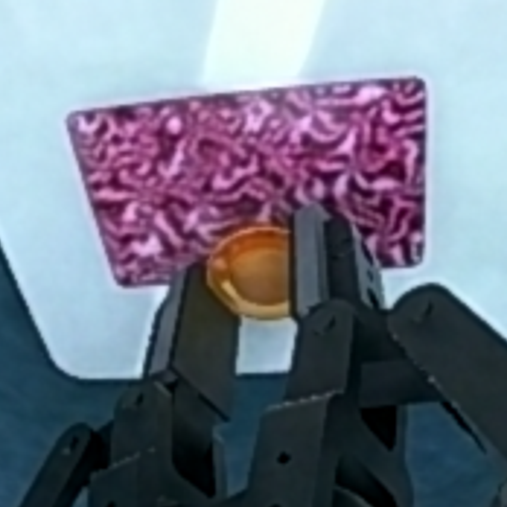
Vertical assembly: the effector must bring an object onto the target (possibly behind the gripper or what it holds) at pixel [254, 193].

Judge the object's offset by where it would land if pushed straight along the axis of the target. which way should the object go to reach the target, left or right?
left
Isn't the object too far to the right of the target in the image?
Yes
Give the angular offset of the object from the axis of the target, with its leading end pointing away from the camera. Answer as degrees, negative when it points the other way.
-1
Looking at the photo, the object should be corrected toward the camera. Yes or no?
Yes
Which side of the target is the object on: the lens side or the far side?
the far side
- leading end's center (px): [267, 266]
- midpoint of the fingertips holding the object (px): [263, 279]
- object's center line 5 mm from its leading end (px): [266, 279]
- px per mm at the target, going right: 3.9
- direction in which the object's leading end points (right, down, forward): [0.05, -0.62, 0.78]
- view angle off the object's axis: 40°
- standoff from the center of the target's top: 11.3 mm
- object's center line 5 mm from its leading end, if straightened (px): [266, 279]
